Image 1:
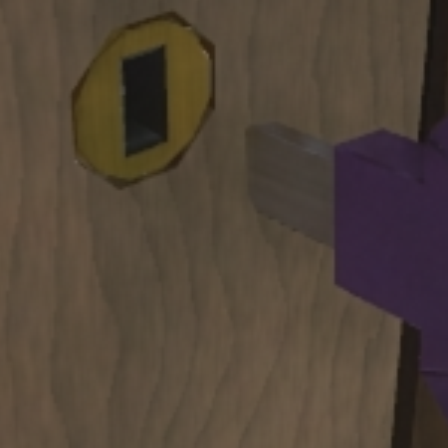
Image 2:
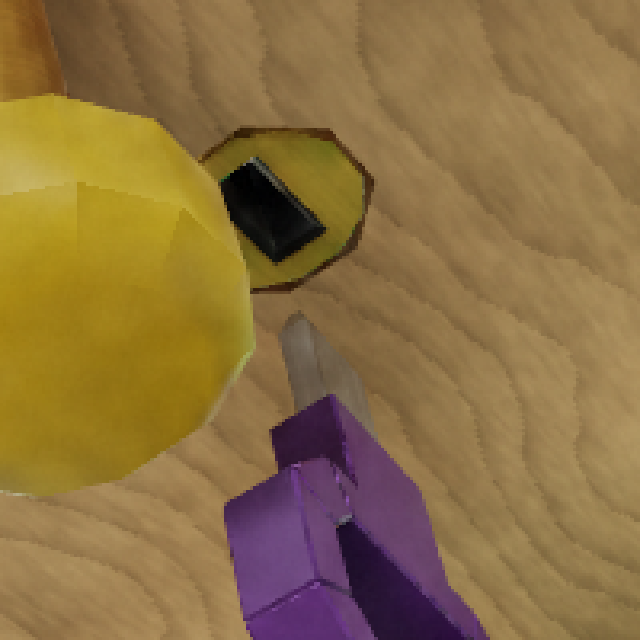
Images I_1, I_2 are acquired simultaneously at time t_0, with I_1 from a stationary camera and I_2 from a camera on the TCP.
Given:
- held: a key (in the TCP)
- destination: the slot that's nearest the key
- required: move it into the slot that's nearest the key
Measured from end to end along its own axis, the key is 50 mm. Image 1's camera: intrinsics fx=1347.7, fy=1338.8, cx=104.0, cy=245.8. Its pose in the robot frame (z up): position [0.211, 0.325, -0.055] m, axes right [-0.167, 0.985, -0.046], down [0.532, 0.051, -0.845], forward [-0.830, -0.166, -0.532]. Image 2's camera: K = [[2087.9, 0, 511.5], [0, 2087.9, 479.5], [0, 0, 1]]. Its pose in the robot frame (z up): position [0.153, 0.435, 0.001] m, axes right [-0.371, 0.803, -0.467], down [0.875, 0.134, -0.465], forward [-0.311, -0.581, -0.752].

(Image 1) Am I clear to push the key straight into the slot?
No. Tilt the key's tail end 4° down in the image and 6° away from the camera, pivoting on its leading end. Then slide it straight in.

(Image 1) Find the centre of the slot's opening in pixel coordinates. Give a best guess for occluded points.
(144, 101)

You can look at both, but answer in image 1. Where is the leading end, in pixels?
(250, 160)

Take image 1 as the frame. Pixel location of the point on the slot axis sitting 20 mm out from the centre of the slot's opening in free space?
(267, 173)

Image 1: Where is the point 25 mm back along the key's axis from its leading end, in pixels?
(437, 243)

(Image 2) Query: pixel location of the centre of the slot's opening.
(265, 212)

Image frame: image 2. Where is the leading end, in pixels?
(315, 339)

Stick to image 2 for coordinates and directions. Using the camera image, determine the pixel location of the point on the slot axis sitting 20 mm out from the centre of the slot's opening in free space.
(321, 366)

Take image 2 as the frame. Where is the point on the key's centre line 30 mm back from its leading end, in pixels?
(380, 592)

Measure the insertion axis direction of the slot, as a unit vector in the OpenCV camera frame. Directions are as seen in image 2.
[-0.31, -0.72, 0.62]

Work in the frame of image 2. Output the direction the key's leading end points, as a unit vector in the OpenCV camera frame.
[-0.23, -0.68, 0.70]

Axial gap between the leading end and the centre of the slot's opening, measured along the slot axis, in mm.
17.1 mm

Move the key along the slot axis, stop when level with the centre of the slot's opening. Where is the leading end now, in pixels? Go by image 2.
(267, 209)

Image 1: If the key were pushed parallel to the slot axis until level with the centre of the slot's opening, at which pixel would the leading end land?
(147, 99)
